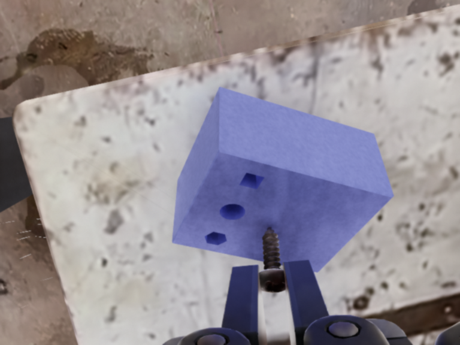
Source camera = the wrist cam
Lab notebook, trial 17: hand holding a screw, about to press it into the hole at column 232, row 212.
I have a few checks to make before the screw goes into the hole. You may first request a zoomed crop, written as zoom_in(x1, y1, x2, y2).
zoom_in(170, 140, 350, 320)
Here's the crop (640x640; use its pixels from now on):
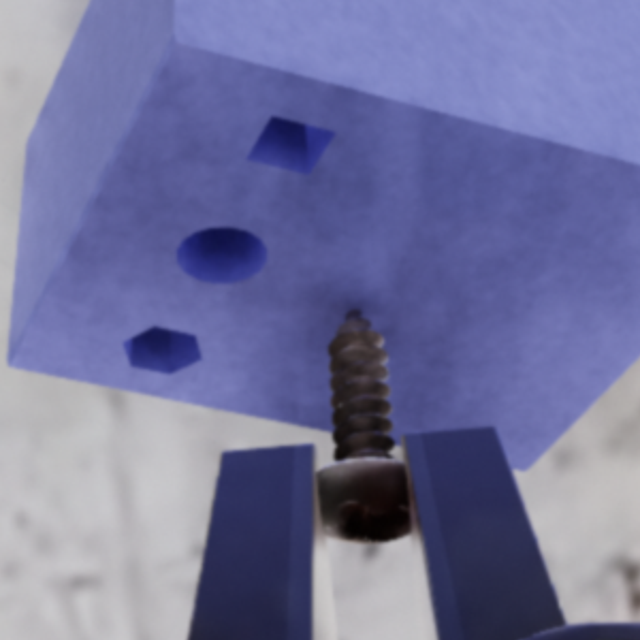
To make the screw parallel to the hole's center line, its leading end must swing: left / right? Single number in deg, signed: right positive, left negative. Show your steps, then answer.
Leading end at [353, 313]
10 mm back along its center line: [361, 435]
If it were straight, that would be at [363, 430]
The difference has a component of 1.7 px left
At about 14.38 px/mm, that's 1.7 / 14.38 = 0.1 mm
Its rear end leans asin(0.1 / 10) = 1° that way, so its leading end points right
Answer: -1
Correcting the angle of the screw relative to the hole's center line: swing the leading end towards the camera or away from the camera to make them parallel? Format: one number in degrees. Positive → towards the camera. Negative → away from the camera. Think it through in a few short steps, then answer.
Leading end at [353, 313]
10 mm back along its center line: [361, 435]
If it were straight, that would be at [363, 430]
The difference has a component of 4.6 px away from the camera
At about 7.7 px/mm, that's 4.6 / 7.7 = 0.6 mm
Its rear end leans asin(0.6 / 10) = 3° that way, so its leading end points towards the camera
Answer: -3
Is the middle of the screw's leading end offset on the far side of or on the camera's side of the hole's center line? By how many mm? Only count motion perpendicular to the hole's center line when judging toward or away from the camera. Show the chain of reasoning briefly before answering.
Leading end at [353, 313], hole at [222, 255]
Gap along the axis ≈ 0.2 mm
Pushed straight in, it lands at [353, 311]
Its miss has a component of 60.9 px away from the camera
Scale that way ≈ 8.34 px/mm
Offset = 60.9 / 8.34 = 7.3 mm
Answer: Far side, 7.3 mm
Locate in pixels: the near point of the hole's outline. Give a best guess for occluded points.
[219, 226]
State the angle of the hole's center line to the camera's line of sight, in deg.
52°
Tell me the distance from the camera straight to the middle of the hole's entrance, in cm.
11.8 cm
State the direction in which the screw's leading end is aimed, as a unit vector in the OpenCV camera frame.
[0.00, -0.77, 0.63]
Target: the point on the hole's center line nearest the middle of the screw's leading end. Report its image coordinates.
[222, 258]
